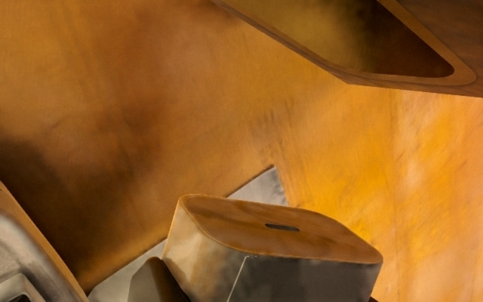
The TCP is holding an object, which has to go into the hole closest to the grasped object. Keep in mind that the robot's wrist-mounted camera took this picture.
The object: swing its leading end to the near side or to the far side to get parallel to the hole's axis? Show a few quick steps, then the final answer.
Leading end at [282, 227]
10 mm back along its center line: [268, 270]
If it were straight, that would be at [268, 274]
The difference has a component of 1.9 px to the far side
At about 0.81 px/mm, that's 1.9 / 0.81 = 2.3 mm
Its back end leans asin(2.3 / 10) = 13° that way, so its leading end points to the near side
Final answer: far side
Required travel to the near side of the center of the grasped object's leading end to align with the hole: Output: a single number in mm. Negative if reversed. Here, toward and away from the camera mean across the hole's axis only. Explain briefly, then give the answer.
Leading end at [282, 227], hole at [342, 34]
Gap along the axis ≈ 39.3 mm
Pushed straight in, it lands at [338, 45]
Its miss has a component of 12.2 px to the far side
Scale that way ≈ 1.5 px/mm
Offset = 12.2 / 1.5 = 8.1 mm
Final answer: 8.1
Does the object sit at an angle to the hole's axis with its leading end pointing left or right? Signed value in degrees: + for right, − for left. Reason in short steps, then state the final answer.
Leading end at [282, 227]
10 mm back along its center line: [268, 270]
If it were straight, that would be at [268, 274]
The difference has a component of 1.1 px left
At about 4.89 px/mm, that's 1.1 / 4.89 = 0.2 mm
Its back end leans asin(0.2 / 10) = 1° that way, so its leading end points right
Final answer: 1
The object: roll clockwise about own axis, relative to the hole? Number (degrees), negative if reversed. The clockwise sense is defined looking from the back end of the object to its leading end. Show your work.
Across its leading end, its midline runs from [189, 216] to [360, 236]
Matched to the hole, that would run from [202, 229] to [344, 225]
So it's rolled about 14° counterclockwise
Final answer: -14
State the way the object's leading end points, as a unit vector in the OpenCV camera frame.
[0.29, -0.94, -0.20]
